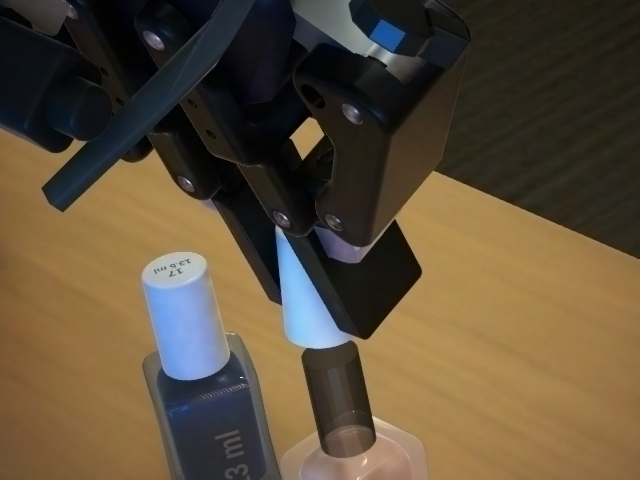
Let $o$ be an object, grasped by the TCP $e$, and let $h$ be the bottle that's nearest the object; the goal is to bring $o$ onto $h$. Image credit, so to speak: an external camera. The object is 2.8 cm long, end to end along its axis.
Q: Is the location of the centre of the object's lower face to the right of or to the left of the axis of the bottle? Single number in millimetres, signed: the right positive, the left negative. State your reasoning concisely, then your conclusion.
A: Bottom at (322, 328), bottle at (329, 353)
Gap along the axis ≈ 7.1 mm
Pushed straight on, it lands at (328, 354)
Its miss has a component of 1.3 px to the left
Scale that way ≈ 4.38 px/mm
Offset = 1.3 / 4.38 = 0.3 mm
Final answer: -0.3

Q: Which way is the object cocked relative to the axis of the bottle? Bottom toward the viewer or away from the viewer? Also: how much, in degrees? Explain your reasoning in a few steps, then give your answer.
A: Bottom at (322, 328)
10 mm back along its center line: (319, 291)
If it were straight, that would be at (314, 292)
The difference has a component of 0.3 px away from the viewer
At about 2.32 px/mm, that's 0.3 / 2.32 = 0.1 mm
Its back end leans asin(0.1 / 10) = 1° that way, so its bottom points toward the viewer
Final answer: toward, 1°

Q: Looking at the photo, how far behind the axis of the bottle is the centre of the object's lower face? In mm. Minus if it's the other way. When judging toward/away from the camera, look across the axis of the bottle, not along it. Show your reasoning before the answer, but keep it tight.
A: Bottom at (322, 328), bottle at (329, 353)
Gap along the axis ≈ 7.1 mm
Pushed straight on, it lands at (328, 354)
Its miss has a component of 0.9 px toward the viewer
Scale that way ≈ 2.38 px/mm
Offset = 0.9 / 2.38 = 0.4 mm
Final answer: -0.4
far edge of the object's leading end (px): (318, 309)
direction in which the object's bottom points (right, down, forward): [0.09, 0.87, 0.49]
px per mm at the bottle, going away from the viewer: 2.4
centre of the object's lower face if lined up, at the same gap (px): (323, 327)
